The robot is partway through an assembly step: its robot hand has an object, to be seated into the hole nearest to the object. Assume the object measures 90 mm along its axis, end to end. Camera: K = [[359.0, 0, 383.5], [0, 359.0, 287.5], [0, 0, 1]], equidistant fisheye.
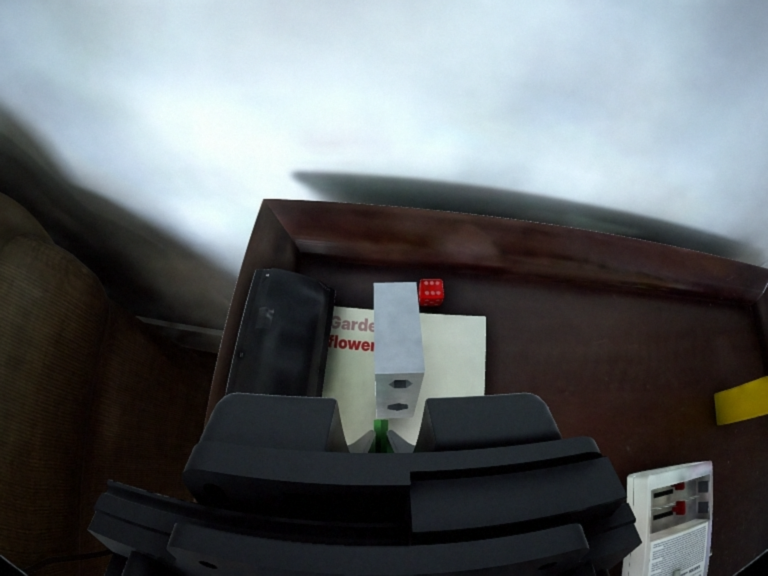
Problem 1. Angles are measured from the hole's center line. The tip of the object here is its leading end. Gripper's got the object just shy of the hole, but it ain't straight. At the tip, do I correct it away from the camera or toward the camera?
Away
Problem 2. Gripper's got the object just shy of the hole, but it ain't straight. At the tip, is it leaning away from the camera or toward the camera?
Toward
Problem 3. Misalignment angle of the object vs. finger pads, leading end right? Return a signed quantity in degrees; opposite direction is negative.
0
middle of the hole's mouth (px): [397, 407]
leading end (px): [380, 420]
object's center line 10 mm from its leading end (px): [381, 440]
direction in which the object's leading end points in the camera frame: [0.00, -0.88, 0.47]
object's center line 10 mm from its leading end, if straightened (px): [381, 440]
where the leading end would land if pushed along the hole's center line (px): [380, 407]
